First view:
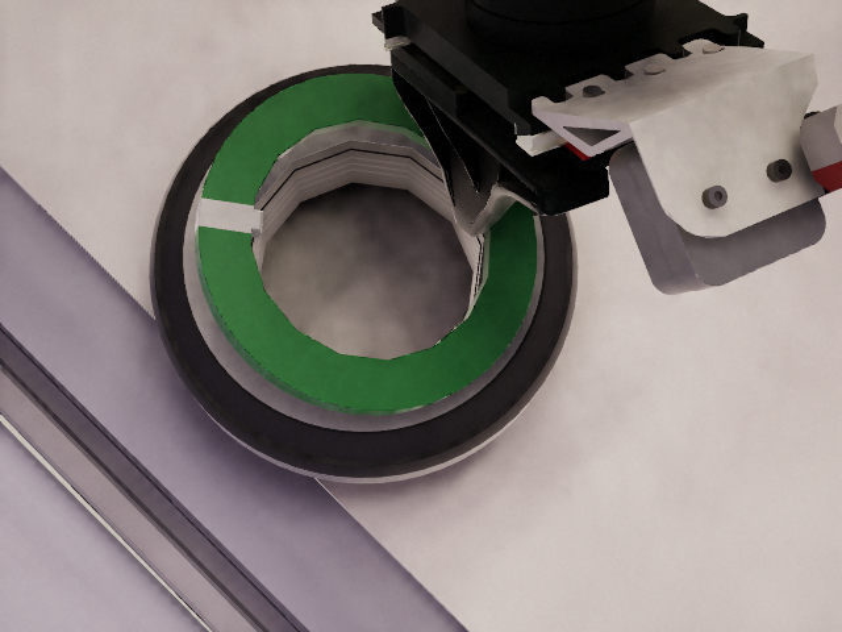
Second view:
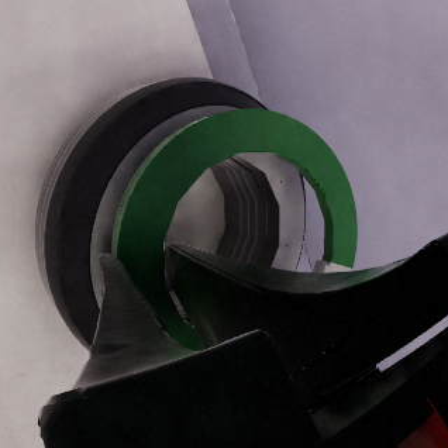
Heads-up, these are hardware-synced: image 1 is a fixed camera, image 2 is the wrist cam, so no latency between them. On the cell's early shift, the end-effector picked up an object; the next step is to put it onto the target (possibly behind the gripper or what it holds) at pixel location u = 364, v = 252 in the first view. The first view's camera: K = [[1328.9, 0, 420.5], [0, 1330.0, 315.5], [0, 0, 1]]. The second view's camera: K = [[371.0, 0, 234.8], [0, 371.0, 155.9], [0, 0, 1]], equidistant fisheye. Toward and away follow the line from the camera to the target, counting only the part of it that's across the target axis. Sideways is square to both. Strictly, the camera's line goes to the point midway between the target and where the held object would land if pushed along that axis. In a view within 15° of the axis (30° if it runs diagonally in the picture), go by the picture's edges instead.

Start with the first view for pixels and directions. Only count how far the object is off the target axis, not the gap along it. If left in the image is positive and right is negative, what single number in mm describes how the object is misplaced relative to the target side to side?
-0.8 mm

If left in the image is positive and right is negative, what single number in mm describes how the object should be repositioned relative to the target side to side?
+0.8 mm

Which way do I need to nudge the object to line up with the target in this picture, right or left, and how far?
Left, 0.8 mm

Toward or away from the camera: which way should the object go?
Away from the camera

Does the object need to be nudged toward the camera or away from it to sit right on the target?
Away from it

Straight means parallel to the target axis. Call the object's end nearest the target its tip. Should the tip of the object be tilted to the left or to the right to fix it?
The tip should be tilted to the right.

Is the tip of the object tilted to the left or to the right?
The tip is tilted to the left.
